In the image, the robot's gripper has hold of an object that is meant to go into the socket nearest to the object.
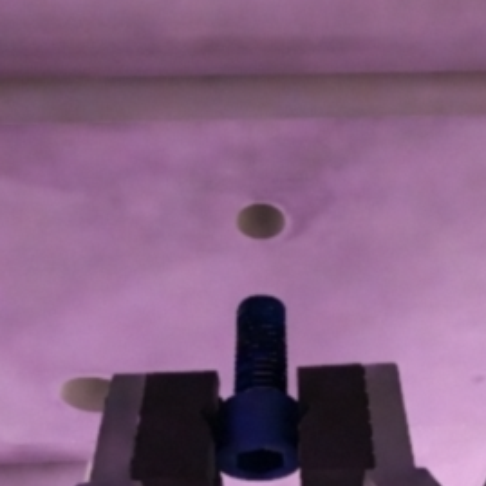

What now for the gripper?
Move the object 2 mm nearer to the camera. Then slide it straight in.

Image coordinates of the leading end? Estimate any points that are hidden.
[261, 308]

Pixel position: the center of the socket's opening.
[260, 222]

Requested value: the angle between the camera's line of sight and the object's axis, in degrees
50 deg

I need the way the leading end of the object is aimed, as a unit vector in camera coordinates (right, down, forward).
[-0.05, -0.71, 0.70]

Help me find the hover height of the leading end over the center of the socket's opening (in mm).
19 mm

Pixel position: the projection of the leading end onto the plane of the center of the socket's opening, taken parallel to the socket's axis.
[261, 228]

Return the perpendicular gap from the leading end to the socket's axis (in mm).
2 mm
